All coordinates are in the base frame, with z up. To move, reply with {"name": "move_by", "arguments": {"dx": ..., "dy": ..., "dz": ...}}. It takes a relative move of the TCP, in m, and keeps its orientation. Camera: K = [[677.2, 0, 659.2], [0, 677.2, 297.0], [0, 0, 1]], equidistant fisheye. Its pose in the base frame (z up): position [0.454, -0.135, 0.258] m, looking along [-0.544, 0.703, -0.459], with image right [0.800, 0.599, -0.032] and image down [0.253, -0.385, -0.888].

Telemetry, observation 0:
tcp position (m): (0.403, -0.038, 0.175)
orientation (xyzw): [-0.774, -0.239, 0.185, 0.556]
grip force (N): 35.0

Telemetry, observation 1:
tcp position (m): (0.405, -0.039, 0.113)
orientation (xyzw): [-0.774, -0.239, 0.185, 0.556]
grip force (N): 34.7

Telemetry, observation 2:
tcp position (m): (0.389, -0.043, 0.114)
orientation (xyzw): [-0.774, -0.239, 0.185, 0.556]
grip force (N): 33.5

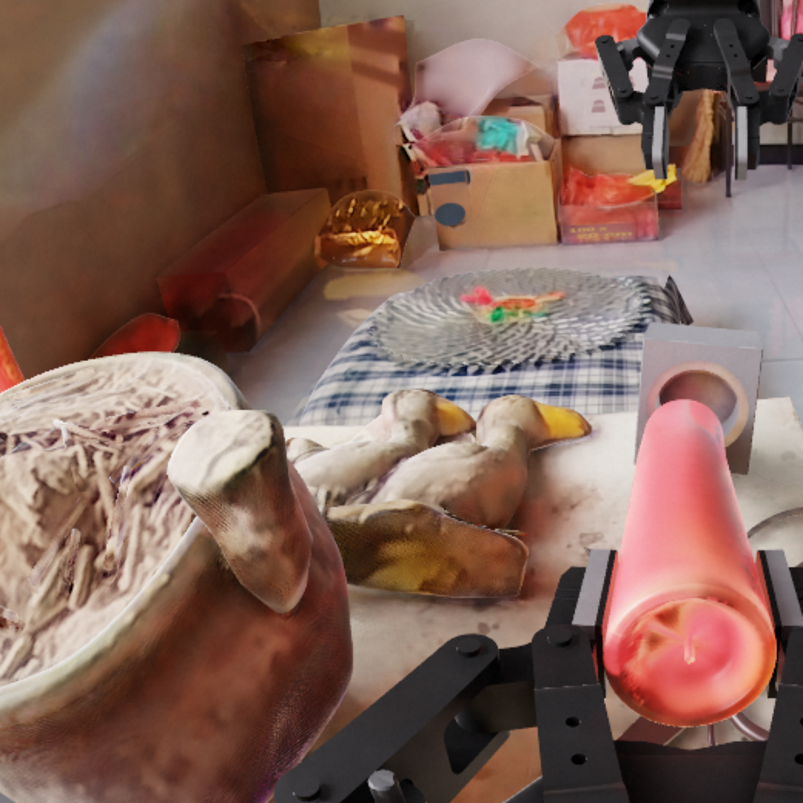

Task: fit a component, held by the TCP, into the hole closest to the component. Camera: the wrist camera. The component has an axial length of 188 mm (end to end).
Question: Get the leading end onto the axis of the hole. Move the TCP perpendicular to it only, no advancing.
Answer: {"name": "move_by", "arguments": {"dx": 0.003, "dy": 0.007, "dz": 0.012}}
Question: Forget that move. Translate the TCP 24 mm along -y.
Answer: {"name": "move_by", "arguments": {"dx": 0.000, "dy": -0.024, "dz": 0.000}}
